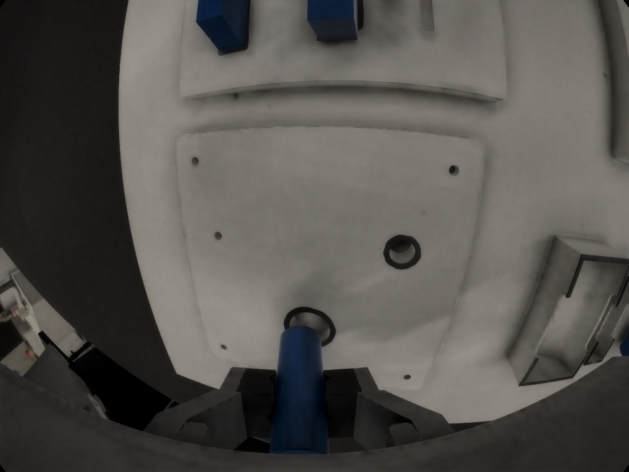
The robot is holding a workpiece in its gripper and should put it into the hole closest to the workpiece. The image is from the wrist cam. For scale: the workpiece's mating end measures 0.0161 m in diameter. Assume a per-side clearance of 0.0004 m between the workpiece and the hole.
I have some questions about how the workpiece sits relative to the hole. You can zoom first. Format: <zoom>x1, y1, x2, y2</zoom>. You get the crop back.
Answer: <zoom>170, 242, 400, 472</zoom>
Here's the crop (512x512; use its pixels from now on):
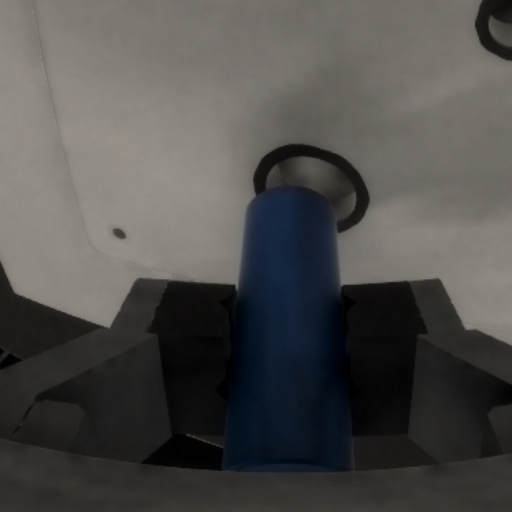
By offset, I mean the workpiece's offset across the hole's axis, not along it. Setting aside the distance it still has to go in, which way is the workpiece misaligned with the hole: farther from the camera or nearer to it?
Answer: Farther
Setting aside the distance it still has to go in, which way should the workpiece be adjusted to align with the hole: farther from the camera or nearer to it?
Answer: Nearer
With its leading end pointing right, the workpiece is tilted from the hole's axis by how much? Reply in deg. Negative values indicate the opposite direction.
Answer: -14
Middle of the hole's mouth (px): [310, 193]
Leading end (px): [290, 217]
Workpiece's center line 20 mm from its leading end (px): [289, 304]
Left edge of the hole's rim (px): [267, 177]
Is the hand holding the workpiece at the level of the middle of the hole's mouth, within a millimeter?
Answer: No
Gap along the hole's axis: 7.0 mm
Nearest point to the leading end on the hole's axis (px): [301, 217]
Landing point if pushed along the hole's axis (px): [300, 193]
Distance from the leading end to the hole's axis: 2.0 mm
